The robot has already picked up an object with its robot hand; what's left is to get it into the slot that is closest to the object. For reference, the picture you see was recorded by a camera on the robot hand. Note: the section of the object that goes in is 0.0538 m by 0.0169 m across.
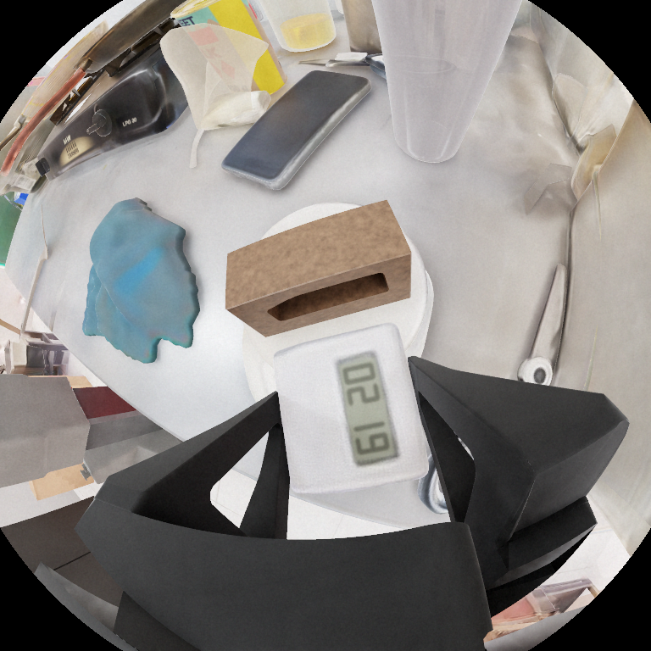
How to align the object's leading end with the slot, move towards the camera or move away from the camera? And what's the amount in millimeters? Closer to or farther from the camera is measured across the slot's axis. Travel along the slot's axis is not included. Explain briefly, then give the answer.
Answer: Leading end at (334, 339), slot at (326, 298)
Gap along the axis ≈ 18.8 mm
Pushed straight in, it lands at (327, 300)
Its miss has a component of 1.9 px away from the camera
Scale that way ≈ 1.14 px/mm
Offset = 1.9 / 1.14 = 1.7 mm
=> 1.7 mm towards
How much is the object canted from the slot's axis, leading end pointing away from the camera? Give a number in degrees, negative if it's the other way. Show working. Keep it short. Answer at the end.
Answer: If it were straight, the object would be seen about 69° from end-on
It's seen about 73° from end-on
Its tail end leans 73 - 69 = 4° away from the camera, so its leading end points towards the camera
=> -4
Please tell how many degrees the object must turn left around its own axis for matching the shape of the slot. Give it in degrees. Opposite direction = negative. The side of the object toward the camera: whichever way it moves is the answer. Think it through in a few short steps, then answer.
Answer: Across its leading end, its midline runs from (276, 353) to (396, 324)
Matched to the slot, that would run from (277, 353) to (396, 324)
So it's rolled about 1° right
=> +1
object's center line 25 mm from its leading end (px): (346, 400)
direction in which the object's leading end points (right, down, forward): [-0.17, -0.92, 0.35]
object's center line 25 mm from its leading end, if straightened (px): (346, 399)
